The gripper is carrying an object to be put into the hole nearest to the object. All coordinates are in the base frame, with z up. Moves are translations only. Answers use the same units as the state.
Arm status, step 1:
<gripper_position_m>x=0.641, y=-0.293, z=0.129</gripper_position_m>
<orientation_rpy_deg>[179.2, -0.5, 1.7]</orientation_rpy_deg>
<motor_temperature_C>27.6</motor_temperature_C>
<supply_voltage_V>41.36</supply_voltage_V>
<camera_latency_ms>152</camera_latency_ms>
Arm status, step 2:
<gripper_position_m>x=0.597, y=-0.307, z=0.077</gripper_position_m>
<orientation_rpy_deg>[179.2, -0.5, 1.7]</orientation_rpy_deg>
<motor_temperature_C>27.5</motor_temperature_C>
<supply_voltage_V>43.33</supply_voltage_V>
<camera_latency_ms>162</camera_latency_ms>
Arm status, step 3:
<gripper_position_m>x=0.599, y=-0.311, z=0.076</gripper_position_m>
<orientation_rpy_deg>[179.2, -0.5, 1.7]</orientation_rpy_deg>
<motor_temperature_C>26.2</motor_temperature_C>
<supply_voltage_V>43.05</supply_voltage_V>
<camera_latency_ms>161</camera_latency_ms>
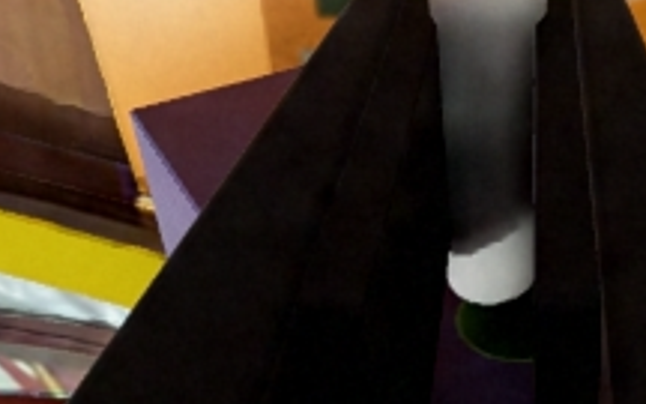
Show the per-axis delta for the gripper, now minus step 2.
x=0.002, y=-0.004, z=-0.001
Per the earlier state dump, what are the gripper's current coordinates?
x=0.599, y=-0.311, z=0.076
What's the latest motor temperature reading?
26.2 C
